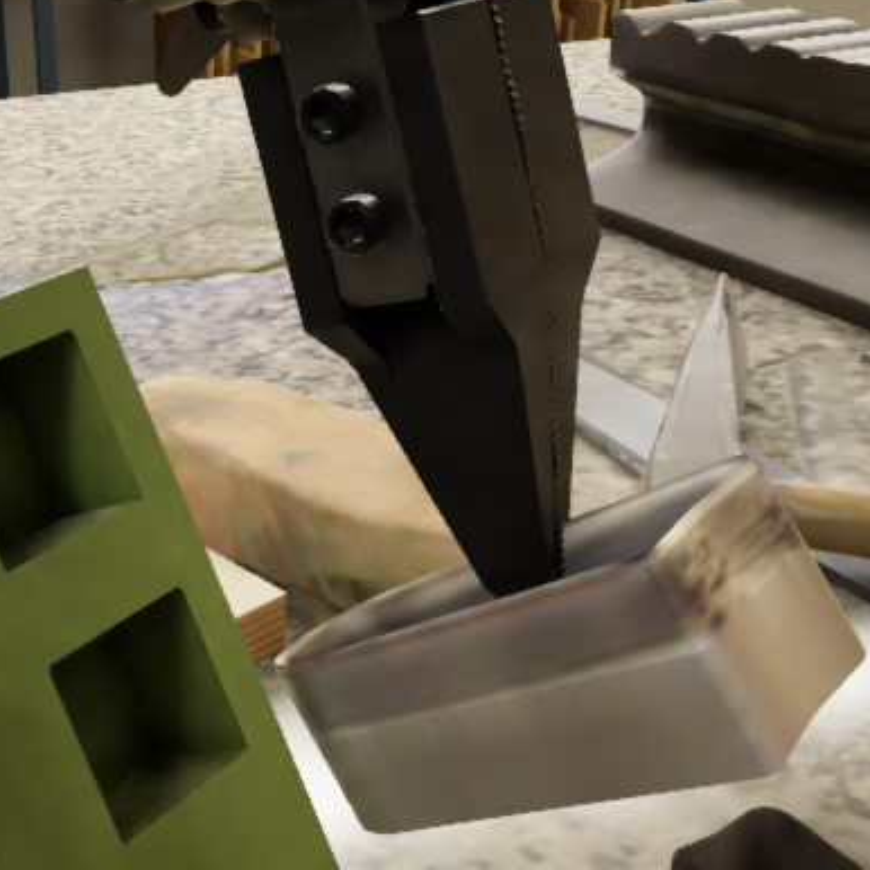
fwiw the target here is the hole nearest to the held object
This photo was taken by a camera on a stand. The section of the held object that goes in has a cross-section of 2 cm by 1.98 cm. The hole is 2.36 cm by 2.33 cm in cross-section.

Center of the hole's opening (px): x=152, y=710
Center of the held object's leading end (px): x=332, y=722
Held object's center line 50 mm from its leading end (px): x=716, y=610
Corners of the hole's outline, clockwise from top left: x=46, y=667, x=180, y=584, x=249, y=749, x=123, y=845
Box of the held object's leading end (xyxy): [263, 625, 399, 822]
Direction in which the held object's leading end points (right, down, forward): [-0.58, 0.34, 0.74]
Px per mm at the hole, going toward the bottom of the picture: 8.3
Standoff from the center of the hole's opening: 26.4 mm
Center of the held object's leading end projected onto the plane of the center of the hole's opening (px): x=180, y=732

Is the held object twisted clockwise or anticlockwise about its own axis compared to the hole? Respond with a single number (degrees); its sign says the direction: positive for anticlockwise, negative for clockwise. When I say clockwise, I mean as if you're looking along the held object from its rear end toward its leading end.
1

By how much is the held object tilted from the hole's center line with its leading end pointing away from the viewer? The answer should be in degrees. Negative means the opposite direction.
3

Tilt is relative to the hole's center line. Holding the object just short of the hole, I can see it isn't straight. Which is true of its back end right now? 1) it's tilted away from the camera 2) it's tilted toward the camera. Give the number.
2

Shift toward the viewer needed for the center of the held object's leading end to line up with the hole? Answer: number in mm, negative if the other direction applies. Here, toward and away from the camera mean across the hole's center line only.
4.2

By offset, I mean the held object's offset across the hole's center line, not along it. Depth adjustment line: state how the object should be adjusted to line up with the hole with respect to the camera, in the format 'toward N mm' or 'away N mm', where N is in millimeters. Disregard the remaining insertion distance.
toward 4.2 mm

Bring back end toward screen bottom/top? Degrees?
Toward screen bottom, 8°

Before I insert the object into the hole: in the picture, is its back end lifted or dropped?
Lifted

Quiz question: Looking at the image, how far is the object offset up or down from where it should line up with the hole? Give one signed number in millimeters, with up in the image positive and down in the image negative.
-2.9 mm

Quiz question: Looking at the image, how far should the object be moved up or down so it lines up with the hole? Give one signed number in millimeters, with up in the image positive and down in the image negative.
+2.9 mm
